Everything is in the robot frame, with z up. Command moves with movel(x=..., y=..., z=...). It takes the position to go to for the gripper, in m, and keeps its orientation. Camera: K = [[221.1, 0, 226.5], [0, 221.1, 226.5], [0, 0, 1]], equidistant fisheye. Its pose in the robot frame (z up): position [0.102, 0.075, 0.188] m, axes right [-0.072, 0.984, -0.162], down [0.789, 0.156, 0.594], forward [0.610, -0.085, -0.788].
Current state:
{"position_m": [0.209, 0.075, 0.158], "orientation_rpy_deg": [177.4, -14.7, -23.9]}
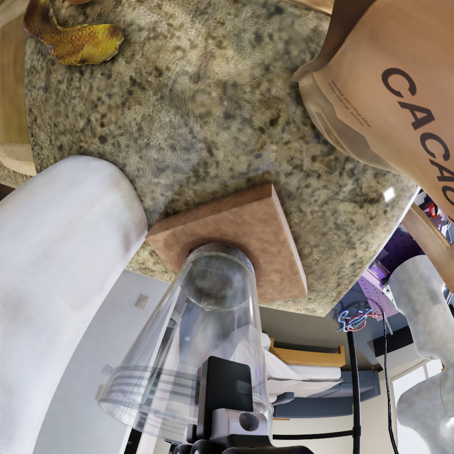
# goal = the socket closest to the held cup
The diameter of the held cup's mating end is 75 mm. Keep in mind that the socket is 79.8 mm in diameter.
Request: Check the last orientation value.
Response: [177.4, -14.7, -23.9]
